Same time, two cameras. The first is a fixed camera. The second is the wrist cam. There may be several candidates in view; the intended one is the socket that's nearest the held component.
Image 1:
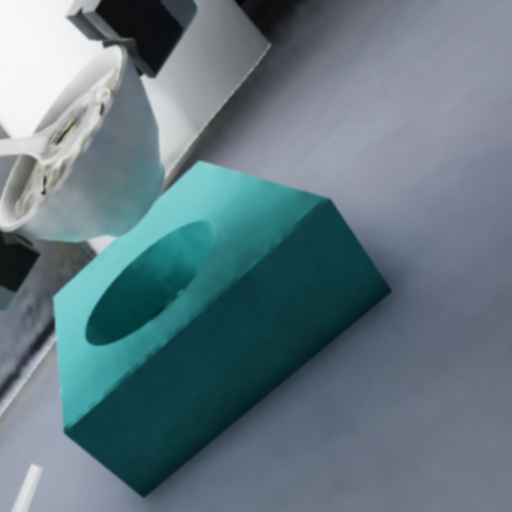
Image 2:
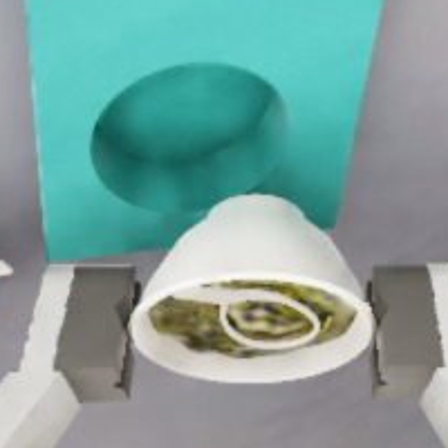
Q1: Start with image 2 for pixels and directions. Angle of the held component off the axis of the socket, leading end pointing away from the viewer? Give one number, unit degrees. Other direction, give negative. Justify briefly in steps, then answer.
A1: If it were straight, the held component would be seen about 51° from end-on
It's seen about 59° from end-on
Its tail end leans 59 - 51 = 8° away from the viewer, so its leading end points toward the viewer
Final answer: -8

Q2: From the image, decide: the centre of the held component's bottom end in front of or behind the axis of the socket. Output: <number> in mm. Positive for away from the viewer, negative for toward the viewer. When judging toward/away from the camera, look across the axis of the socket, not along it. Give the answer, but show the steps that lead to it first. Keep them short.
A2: Image 2: leading end at (256, 221), socket at (193, 142)
Image 1: leading end at (134, 199), socket at (146, 281)
Let g be the gap along the axis, d the offset away from image 2's camera, and s the offset to the right in image 2
s ≈ 9.4 mm
In image 2 it looks 17.5 mm out along the axis: 0.69 g + 0.72 d - 0.03 s = 17.5
In image 1 it looks 15.1 mm out along the axis: 0.94 g - 0.32 d + 0.05 s = 15.1
Solving: g = 18.1 mm, d = 7.4 mm
Final answer: 7.4

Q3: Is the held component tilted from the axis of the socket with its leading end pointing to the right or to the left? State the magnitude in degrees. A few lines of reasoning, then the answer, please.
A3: Leading end at (256, 221)
20 mm back along its center line: (253, 325)
If it were straight, that would be at (277, 313)
The difference has a component of 25.8 px to the left
At about 5.77 px/mm, that's 25.8 / 5.77 = 4.5 mm
Its tail end leans asin(4.5 / 20) = 13° that way, so its leading end points to the right
Final answer: 13 deg right
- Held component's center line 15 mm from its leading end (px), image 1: (81, 158)
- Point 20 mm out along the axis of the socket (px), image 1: (91, 221)
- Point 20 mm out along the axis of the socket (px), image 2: (205, 216)
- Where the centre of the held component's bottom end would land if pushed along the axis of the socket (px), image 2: (241, 156)
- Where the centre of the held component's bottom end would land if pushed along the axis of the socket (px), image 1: (184, 257)
